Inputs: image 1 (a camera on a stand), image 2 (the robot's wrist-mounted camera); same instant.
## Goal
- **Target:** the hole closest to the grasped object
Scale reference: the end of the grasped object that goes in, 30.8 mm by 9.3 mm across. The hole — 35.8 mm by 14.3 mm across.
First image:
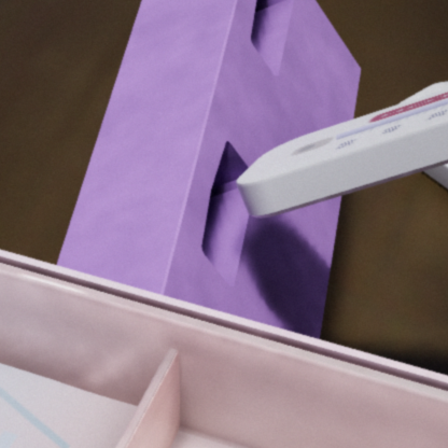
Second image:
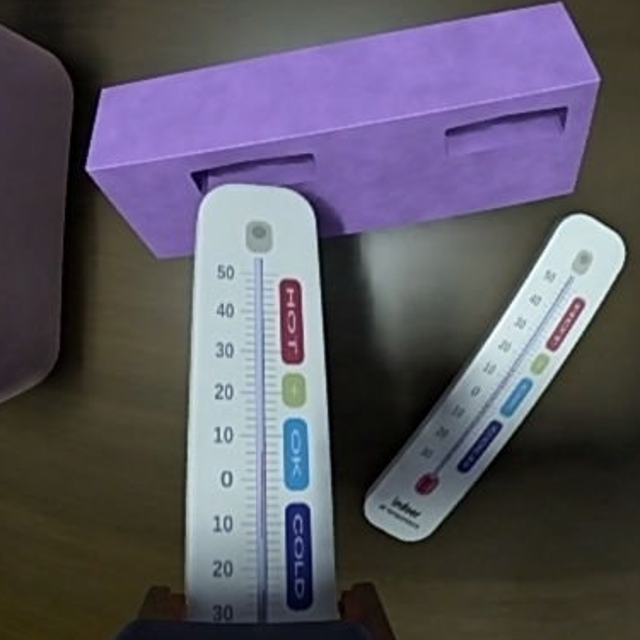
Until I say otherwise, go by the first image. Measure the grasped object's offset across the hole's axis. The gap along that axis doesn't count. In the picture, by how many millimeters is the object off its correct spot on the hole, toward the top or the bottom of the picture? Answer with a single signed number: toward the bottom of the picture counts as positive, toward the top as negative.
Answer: -3 mm

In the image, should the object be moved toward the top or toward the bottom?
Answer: Bottom

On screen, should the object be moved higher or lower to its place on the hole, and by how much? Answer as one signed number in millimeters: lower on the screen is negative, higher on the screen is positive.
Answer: -3 mm

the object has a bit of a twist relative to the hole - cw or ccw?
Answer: cw

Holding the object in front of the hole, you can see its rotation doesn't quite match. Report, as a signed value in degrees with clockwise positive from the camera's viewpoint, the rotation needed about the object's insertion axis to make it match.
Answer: -24 degrees

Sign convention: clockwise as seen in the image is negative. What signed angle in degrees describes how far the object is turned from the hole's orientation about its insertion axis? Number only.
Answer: -24

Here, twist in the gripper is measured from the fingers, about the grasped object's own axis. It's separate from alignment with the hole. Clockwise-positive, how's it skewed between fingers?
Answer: +11°

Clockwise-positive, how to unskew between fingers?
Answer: -11°

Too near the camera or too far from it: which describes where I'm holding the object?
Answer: Too near the camera.

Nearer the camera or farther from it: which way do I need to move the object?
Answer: Farther from it.
